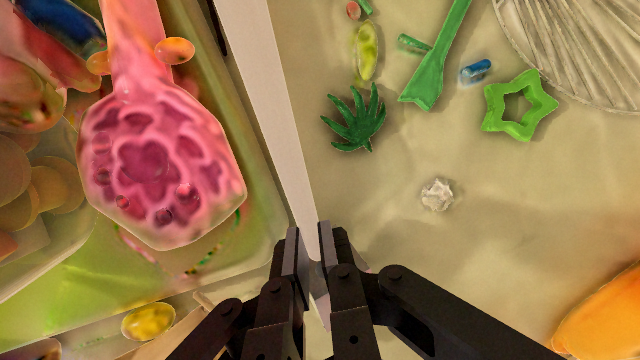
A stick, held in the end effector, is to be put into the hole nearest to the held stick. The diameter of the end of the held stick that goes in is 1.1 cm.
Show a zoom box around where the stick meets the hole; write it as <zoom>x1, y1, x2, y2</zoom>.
<zoom>280, 170, 410, 300</zoom>
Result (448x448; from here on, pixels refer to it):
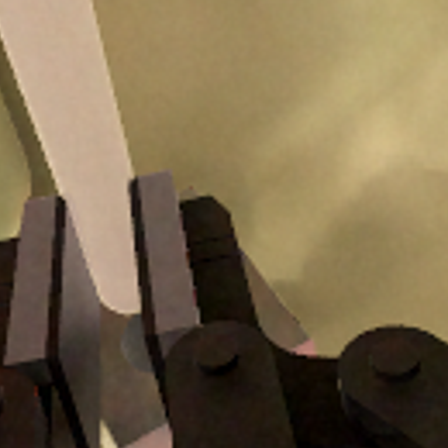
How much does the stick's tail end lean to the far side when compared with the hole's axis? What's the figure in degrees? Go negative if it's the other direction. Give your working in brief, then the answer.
Leading end at (134, 304)
50 mm back along its center line: (52, 34)
If it were straight, that would be at (60, 74)
The difference has a component of 46.9 px to the far side
At about 4.56 px/mm, that's 46.9 / 4.56 = 10.3 mm
Its tail end leans asin(10.3 / 50) = 12° that way, so its leading end points to the near side
=> 12
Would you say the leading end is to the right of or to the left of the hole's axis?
Left
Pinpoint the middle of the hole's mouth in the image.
(160, 337)
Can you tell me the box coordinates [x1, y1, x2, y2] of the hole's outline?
[121, 304, 199, 373]
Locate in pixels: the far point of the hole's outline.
(150, 306)
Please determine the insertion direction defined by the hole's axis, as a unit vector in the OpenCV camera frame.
[0.19, 0.77, 0.61]
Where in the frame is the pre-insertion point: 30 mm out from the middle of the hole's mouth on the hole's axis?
(125, 224)
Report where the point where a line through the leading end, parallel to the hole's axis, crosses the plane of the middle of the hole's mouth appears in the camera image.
(149, 351)
